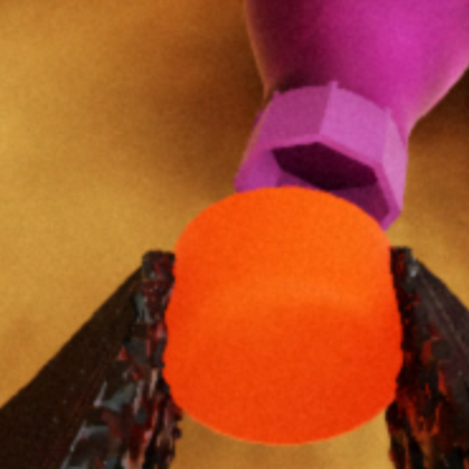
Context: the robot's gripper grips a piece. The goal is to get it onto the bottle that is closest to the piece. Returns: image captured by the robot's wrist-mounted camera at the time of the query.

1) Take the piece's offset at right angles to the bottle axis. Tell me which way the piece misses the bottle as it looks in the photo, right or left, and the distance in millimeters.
Left, 1.7 millimeters

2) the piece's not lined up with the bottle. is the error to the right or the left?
to the left

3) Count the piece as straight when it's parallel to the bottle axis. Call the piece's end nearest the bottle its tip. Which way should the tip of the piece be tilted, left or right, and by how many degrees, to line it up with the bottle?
Right, 12 degrees

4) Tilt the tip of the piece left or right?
Right

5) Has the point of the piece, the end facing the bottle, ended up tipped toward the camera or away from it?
Away from it

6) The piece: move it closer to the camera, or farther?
Closer
